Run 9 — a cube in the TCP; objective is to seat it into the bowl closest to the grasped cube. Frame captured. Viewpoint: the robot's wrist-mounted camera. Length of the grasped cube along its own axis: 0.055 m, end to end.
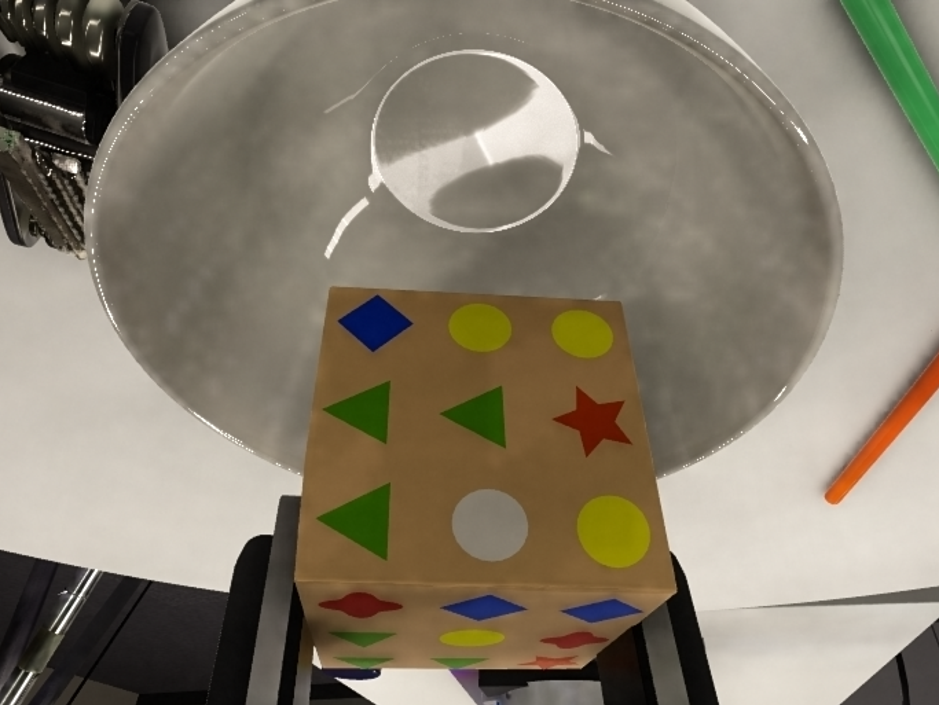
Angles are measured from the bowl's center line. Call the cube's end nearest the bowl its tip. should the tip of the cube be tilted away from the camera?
yes
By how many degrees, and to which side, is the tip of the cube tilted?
4° to the left
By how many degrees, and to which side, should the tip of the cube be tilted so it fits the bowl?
4° to the right
